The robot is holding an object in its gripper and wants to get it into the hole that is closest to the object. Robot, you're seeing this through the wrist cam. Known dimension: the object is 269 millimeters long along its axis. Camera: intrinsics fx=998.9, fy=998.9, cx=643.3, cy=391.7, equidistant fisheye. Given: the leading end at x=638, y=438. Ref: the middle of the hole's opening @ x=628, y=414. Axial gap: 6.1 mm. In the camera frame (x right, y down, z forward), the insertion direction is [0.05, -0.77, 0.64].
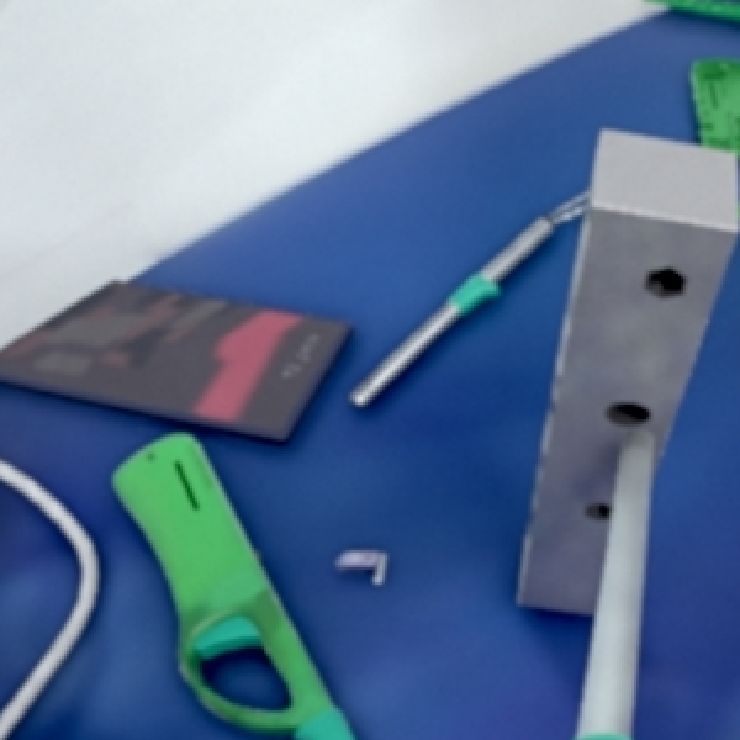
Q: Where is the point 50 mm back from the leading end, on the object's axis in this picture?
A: x=632, y=552
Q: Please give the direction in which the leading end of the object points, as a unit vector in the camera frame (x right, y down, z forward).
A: [0.02, -0.45, 0.89]
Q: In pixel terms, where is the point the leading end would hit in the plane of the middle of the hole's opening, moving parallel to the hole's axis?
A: x=639, y=419
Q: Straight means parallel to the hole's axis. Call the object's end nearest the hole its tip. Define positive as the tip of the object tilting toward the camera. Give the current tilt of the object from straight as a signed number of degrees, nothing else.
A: -24
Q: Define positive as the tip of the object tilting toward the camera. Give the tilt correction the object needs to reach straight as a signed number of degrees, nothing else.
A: 24
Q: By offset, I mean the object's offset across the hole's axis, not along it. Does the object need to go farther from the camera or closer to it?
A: Closer to the camera, by 2 mm.
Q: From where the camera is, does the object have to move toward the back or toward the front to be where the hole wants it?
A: front
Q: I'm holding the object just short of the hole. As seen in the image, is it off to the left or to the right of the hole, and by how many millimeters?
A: To the right, 3 mm
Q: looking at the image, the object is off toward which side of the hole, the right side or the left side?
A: the right side
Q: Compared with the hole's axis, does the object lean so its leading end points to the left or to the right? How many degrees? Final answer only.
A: 0°
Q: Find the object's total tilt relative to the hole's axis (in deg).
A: 24°
